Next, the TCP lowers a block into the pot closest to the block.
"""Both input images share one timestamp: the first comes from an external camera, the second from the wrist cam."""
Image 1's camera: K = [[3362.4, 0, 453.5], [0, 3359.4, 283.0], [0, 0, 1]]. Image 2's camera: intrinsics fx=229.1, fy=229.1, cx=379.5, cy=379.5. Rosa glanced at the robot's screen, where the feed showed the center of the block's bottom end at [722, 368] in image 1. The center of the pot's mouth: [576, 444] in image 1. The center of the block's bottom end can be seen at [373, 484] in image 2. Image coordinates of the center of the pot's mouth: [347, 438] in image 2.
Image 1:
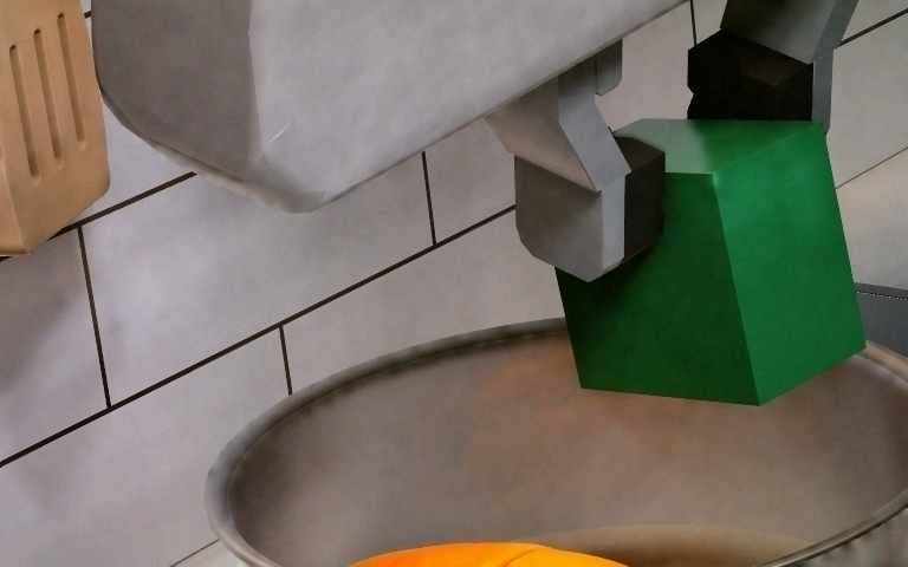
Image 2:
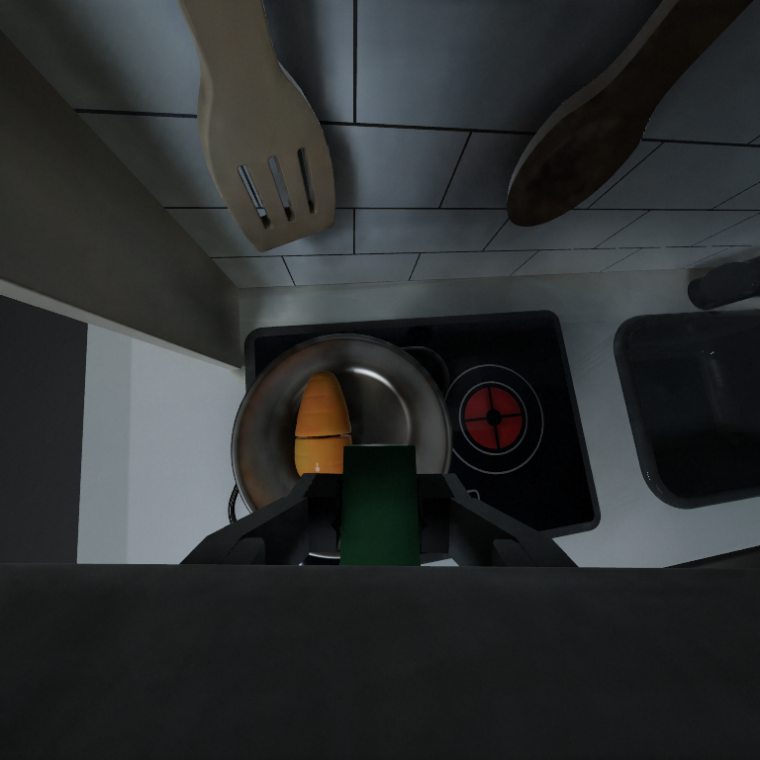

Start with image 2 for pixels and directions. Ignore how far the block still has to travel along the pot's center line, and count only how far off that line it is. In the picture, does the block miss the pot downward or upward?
It misses downward in the picture.
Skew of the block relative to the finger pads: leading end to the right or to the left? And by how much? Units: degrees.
5 degrees left
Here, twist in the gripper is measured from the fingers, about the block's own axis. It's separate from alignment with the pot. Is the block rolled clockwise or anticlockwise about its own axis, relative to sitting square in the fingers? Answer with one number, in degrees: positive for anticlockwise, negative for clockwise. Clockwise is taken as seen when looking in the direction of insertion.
1
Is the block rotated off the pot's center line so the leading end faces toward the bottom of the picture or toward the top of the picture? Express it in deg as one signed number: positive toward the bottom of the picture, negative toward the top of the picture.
7
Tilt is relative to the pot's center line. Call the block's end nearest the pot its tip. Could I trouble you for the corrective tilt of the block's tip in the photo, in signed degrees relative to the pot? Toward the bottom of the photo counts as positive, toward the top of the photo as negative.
-7°
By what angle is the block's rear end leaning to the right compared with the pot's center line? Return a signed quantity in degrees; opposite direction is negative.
-1
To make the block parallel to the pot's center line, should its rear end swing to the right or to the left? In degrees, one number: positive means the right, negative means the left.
1
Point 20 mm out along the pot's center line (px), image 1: [563, 328]
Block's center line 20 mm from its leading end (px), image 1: [697, 248]
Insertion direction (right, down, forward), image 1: [0.11, 0.94, 0.33]
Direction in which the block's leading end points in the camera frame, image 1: [0.22, 0.94, 0.26]
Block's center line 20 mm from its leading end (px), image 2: [376, 494]
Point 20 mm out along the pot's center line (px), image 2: [346, 444]
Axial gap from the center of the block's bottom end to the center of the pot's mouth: 12.4 mm
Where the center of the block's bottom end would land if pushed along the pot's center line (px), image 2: [371, 477]
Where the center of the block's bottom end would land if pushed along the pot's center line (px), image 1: [729, 440]
